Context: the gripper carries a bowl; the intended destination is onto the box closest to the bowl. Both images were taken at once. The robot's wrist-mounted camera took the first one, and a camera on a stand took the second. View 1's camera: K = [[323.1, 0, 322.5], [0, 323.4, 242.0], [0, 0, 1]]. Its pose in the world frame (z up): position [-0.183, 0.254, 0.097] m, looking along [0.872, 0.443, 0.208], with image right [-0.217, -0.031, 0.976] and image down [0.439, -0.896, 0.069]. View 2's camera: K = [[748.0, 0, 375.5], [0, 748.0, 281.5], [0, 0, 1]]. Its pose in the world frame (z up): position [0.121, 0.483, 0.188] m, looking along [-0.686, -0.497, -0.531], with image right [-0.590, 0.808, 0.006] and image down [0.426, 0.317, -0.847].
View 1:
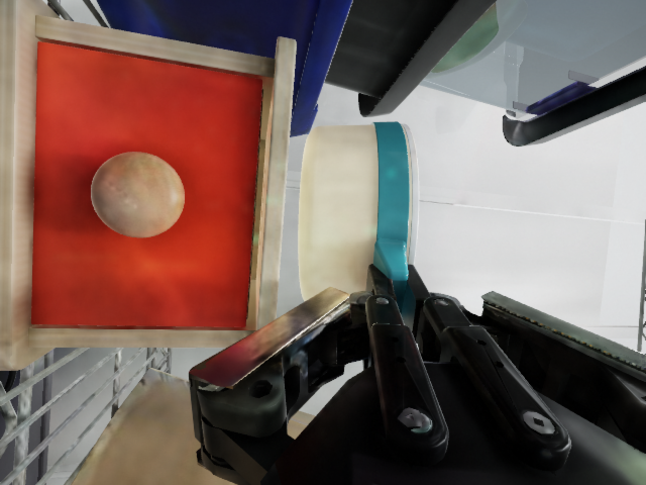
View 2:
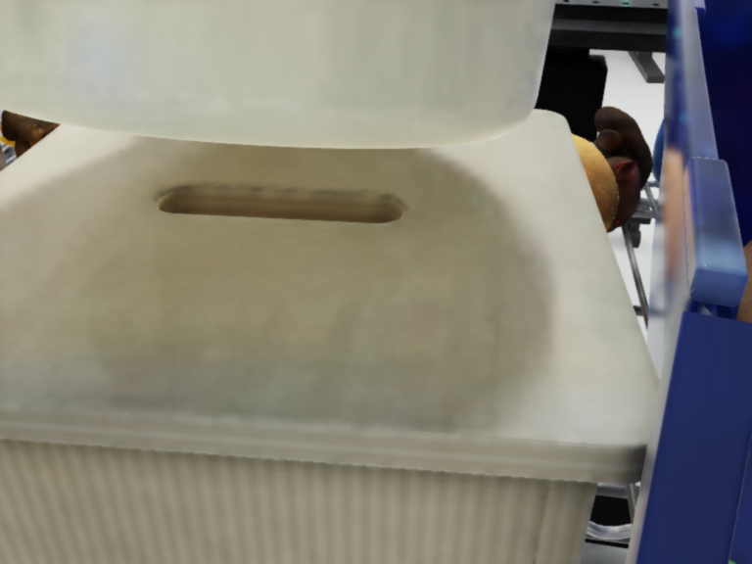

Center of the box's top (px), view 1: (274, 210)
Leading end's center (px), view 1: (306, 218)
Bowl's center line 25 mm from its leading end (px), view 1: (343, 219)
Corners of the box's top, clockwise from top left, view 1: (298, 30), (272, 375), (264, 295), (276, 125)
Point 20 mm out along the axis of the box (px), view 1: (304, 213)
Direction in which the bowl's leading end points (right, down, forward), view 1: [-1.00, -0.04, 0.04]
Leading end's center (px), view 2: (260, 111)
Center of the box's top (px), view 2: (280, 201)
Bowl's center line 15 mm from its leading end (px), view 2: (262, 41)
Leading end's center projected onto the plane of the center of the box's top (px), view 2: (267, 199)
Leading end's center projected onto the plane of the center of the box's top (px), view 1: (274, 215)
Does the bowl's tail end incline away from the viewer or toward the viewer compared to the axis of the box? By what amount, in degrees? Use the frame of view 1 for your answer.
14 deg toward
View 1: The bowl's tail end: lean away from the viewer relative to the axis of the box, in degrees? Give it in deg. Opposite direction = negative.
-14
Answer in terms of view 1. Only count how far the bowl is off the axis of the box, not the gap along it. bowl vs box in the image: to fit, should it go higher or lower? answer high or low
high
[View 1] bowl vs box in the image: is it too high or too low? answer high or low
low
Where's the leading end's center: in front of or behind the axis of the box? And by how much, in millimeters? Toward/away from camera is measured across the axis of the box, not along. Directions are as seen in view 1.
0.7 mm in front
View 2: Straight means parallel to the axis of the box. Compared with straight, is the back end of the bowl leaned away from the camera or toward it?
Away from the camera
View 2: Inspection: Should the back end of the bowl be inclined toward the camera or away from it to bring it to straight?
The back end should be inclined 13° toward the camera.
